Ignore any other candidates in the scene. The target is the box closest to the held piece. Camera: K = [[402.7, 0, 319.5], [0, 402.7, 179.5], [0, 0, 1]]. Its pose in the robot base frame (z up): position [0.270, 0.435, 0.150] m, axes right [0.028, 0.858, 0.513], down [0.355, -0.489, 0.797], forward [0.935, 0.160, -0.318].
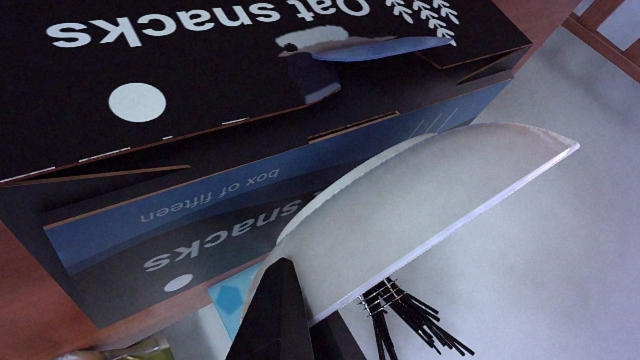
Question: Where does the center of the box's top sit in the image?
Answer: x=316, y=199
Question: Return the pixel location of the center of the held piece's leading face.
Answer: x=360, y=196
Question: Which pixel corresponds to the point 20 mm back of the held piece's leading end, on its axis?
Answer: x=383, y=229
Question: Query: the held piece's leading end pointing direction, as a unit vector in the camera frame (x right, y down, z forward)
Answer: [-0.53, -0.79, 0.30]
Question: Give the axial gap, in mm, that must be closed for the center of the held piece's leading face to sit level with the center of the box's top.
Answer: 11.1 mm
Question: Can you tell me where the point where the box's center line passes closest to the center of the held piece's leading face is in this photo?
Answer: x=327, y=217
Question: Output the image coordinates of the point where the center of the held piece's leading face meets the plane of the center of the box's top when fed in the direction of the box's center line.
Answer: x=349, y=179
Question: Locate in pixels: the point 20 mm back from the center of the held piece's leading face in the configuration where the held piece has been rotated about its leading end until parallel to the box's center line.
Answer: x=382, y=229
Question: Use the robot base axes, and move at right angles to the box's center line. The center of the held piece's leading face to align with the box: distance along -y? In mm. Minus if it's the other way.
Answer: 19.8
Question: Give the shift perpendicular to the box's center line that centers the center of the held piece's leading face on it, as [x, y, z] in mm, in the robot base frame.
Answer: [1.9, -19.8, 0.0]
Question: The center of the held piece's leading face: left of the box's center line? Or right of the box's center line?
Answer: right
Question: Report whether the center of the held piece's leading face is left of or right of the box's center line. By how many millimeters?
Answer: 19.8 mm right
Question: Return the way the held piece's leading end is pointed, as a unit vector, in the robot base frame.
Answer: [-0.01, -0.02, -1.00]
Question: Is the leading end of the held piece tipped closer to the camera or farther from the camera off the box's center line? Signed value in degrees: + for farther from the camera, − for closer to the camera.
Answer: -1
